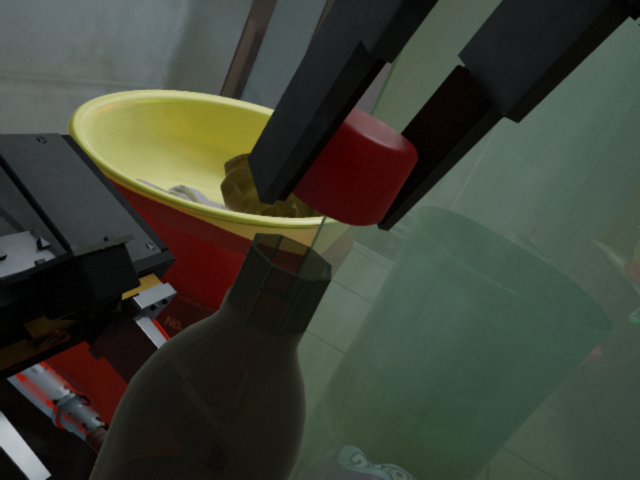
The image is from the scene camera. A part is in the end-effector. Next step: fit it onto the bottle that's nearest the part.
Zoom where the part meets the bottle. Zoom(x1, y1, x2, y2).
zoom(220, 30, 510, 320)
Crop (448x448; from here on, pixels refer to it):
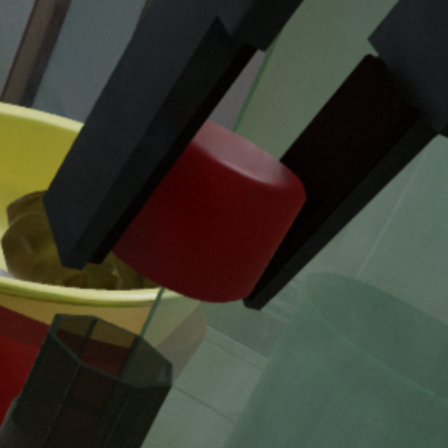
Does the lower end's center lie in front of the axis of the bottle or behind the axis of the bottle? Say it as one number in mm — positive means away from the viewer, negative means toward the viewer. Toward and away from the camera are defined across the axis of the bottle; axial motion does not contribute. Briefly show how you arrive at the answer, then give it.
Lower end at (168, 258), bottle at (113, 348)
Gap along the axis ≈ 19.5 mm
Pushed straight on, it lands at (124, 349)
Its miss has a component of 3.9 px away from the viewer
Scale that way ≈ 2.09 px/mm
Offset = 3.9 / 2.09 = 1.9 mm
So: 1.9
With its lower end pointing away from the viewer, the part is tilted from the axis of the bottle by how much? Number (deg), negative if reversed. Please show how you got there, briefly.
If it were straight, the part would be seen about 74° from end-on
It's seen about 71° from end-on
Its tail end leans 74 - 71 = 3° toward the viewer, so its lower end points away from the viewer
So: 3
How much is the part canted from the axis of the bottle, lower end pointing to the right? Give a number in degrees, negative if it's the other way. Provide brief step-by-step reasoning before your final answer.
Lower end at (168, 258)
20 mm back along its center line: (221, 159)
If it were straight, that would be at (217, 156)
The difference has a component of 4.9 px to the right
At about 5.91 px/mm, that's 4.9 / 5.91 = 0.8 mm
Its tail end leans asin(0.8 / 20) = 2° that way, so its lower end points to the left
So: -2
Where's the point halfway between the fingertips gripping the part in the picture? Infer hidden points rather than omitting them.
(159, 253)
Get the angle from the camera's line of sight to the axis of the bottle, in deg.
67
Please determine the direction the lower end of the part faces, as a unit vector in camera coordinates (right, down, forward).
[-0.44, 0.80, 0.40]
